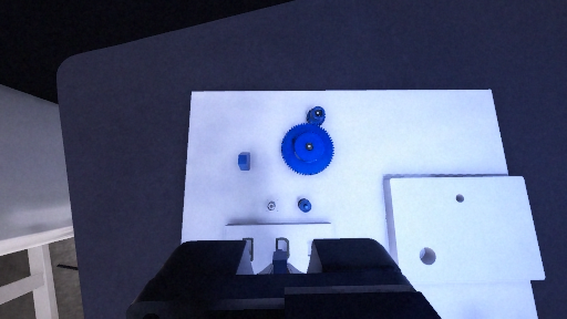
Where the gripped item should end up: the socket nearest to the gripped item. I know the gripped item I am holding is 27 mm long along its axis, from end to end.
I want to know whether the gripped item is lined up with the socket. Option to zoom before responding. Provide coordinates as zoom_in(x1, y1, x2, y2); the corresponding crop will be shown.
zoom_in(220, 190, 340, 310)
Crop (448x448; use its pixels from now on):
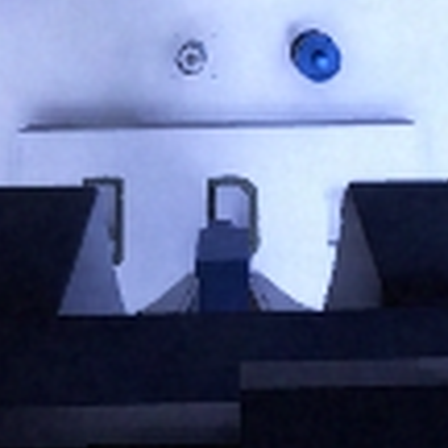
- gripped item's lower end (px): (223, 254)
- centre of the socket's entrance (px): (233, 219)
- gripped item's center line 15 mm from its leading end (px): (223, 284)
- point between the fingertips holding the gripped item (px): (221, 289)
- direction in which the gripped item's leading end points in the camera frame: [-0.02, 0.13, 0.99]

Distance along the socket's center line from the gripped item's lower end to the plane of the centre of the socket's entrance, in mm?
Can't tell exactly from this far: about 0 to 21 mm. A closer look would settle it.
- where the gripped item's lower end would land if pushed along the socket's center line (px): (224, 225)
